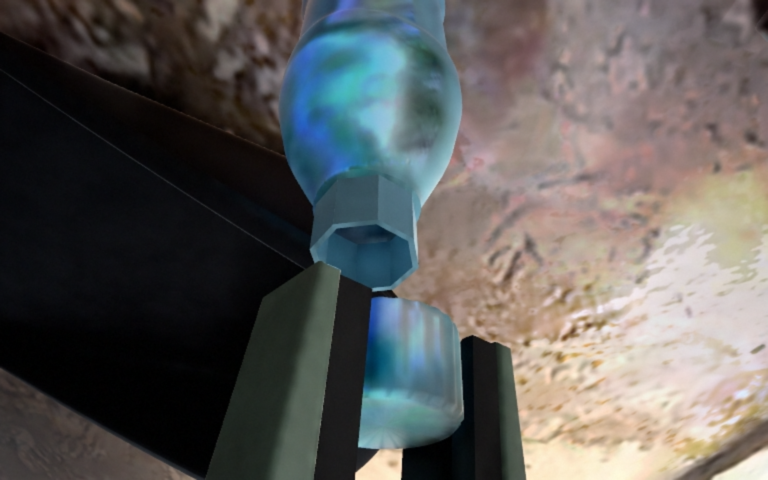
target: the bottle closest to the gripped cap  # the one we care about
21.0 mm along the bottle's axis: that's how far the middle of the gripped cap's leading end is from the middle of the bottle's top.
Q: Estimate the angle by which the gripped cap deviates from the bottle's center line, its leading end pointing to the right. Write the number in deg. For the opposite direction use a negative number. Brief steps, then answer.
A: Leading end at (385, 335)
10 mm back along its center line: (384, 378)
If it were straight, that would be at (384, 375)
The difference has a component of 0.4 px to the left
At about 4.9 px/mm, that's 0.4 / 4.9 = 0.1 mm
Its back end leans asin(0.1 / 10) = 1° that way, so its leading end points to the right
Answer: +1

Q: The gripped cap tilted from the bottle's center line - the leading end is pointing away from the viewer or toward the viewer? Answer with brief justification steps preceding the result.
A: If it were straight, the gripped cap would be seen about 55° from end-on
It's seen about 62° from end-on
Its back end leans 62 - 55 = 7° away from the viewer, so its leading end points toward the viewer
Answer: Toward

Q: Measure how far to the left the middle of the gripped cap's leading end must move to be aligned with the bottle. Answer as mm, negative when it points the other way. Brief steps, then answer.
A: Leading end at (385, 335), bottle at (364, 258)
Gap along the axis ≈ 21.0 mm
Pushed straight on, it lands at (385, 263)
Its miss has a component of 20.7 px to the right
Scale that way ≈ 4.15 px/mm
Offset = 20.7 / 4.15 = 5.0 mm
Answer: +5.0

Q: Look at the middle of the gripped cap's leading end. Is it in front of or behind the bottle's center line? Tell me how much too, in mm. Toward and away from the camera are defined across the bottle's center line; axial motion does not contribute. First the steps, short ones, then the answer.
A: Leading end at (385, 335), bottle at (364, 258)
Gap along the axis ≈ 21.0 mm
Pushed straight on, it lands at (385, 263)
Its miss has a component of 3.9 px away from the viewer
Scale that way ≈ 2.81 px/mm
Offset = 3.9 / 2.81 = 1.4 mm
Answer: Behind, 1.4 mm

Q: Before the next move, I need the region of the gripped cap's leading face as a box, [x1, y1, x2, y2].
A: [311, 295, 459, 366]

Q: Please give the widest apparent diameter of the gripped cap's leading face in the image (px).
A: 148 px

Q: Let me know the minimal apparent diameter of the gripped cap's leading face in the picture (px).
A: 71 px

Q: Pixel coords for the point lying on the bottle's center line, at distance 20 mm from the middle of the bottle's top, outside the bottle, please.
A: (362, 327)

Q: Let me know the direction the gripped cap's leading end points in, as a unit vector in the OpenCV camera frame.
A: [0.02, -0.79, 0.61]
